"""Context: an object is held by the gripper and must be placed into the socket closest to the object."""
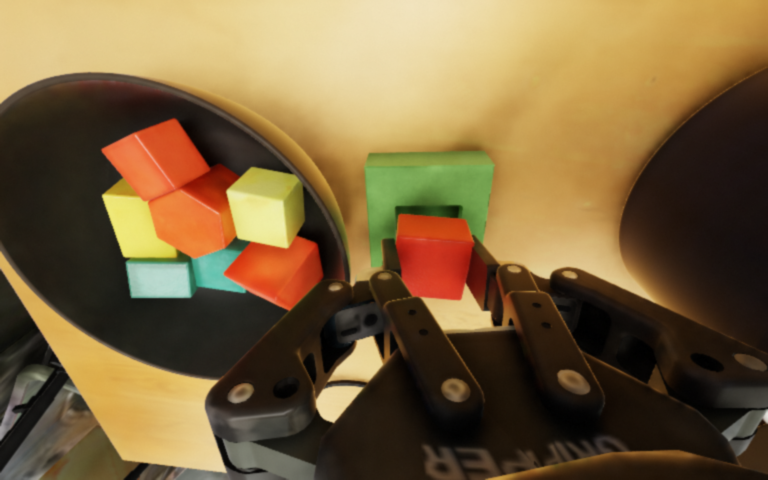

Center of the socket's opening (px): (427, 234)
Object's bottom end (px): (428, 244)
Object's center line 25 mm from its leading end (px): (430, 270)
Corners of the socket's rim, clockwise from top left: (394, 205), (463, 205), (457, 260), (395, 259)
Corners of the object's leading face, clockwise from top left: (398, 212), (466, 218), (455, 273), (393, 267)
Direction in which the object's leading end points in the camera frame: [0.07, -0.49, 0.87]
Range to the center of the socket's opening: 18.5 cm
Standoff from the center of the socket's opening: 8.6 mm
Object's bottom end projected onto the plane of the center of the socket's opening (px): (427, 236)

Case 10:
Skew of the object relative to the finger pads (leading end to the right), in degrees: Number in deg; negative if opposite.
7

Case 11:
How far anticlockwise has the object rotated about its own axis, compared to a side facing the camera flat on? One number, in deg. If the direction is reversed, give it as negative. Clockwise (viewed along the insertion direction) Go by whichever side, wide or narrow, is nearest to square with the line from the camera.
-12

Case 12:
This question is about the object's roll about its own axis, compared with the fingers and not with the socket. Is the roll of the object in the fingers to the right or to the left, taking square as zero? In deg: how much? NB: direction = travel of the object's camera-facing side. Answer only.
Right, 5 degrees

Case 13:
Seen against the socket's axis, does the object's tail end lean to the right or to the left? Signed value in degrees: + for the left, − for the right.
0

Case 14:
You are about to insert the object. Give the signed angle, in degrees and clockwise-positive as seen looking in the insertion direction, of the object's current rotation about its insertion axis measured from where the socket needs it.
+5°

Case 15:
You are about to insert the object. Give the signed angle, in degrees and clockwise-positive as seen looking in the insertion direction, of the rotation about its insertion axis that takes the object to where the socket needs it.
-5°

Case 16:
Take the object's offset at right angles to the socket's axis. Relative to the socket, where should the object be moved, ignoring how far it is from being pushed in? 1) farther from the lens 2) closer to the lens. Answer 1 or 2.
2

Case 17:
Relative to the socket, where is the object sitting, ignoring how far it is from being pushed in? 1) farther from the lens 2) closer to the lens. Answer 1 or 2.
1
